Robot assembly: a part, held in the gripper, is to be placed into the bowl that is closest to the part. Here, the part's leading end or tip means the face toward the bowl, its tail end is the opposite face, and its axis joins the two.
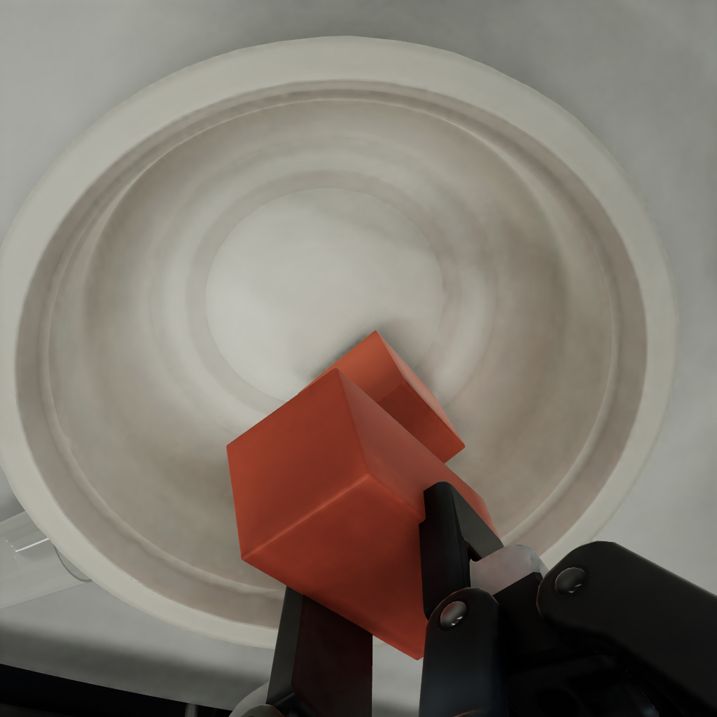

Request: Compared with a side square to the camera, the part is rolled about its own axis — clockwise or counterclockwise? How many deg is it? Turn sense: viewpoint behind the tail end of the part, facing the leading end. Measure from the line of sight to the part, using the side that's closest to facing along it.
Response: 25° counterclockwise

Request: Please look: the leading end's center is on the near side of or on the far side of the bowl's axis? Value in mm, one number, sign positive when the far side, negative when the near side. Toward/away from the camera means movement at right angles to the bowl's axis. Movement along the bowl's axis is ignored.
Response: 13

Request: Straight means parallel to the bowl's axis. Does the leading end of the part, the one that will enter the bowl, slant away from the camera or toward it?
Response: toward

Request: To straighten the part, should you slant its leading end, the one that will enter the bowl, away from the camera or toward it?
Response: away

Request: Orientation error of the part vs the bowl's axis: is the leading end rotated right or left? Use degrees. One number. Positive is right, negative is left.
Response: -5
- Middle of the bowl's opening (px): (342, 404)
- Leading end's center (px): (364, 473)
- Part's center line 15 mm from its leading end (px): (379, 525)
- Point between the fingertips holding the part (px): (398, 558)
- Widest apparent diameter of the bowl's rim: 628 px
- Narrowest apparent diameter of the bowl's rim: 543 px
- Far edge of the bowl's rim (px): (380, 626)
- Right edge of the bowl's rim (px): (645, 352)
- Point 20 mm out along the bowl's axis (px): (350, 454)
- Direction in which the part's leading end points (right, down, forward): [-0.21, -0.63, 0.74]
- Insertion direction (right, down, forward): [-0.10, -0.46, 0.88]
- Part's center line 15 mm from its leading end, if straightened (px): (371, 515)
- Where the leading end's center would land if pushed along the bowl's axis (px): (360, 450)
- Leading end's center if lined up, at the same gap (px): (345, 425)
